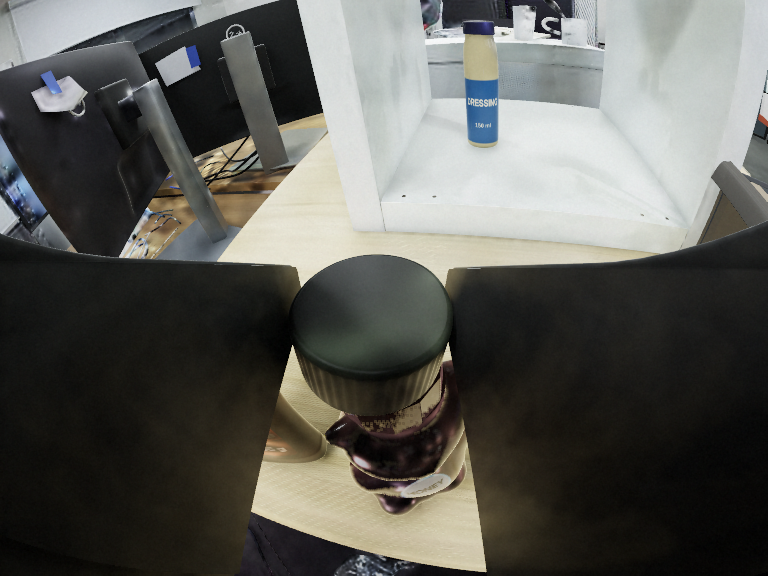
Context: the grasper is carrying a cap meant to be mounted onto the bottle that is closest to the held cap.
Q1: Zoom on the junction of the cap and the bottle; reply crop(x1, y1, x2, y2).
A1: crop(270, 230, 510, 470)
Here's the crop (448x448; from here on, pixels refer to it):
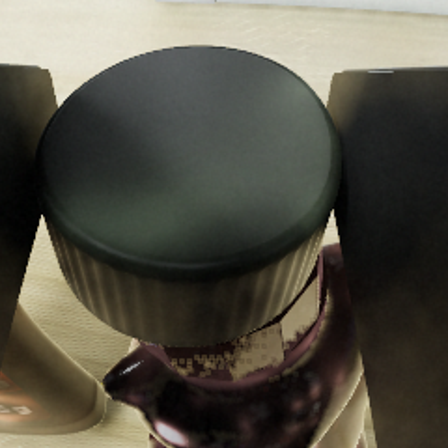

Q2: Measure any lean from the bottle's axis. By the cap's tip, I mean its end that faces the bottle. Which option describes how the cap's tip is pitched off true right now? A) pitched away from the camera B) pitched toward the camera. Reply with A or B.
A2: A

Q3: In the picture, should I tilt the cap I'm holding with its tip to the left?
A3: No

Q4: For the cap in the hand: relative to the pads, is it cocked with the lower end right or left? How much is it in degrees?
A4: 0°

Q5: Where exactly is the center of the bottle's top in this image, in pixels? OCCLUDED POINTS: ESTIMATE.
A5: (209, 241)

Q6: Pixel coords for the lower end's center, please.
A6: (188, 223)

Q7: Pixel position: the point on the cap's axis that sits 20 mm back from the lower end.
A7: (185, 137)

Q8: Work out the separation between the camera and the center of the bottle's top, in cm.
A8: 9.6 cm

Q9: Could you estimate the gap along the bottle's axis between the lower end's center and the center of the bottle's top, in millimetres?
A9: 5 mm

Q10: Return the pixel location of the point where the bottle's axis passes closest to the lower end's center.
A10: (203, 222)

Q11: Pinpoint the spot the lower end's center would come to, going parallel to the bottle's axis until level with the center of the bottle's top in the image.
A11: (194, 243)
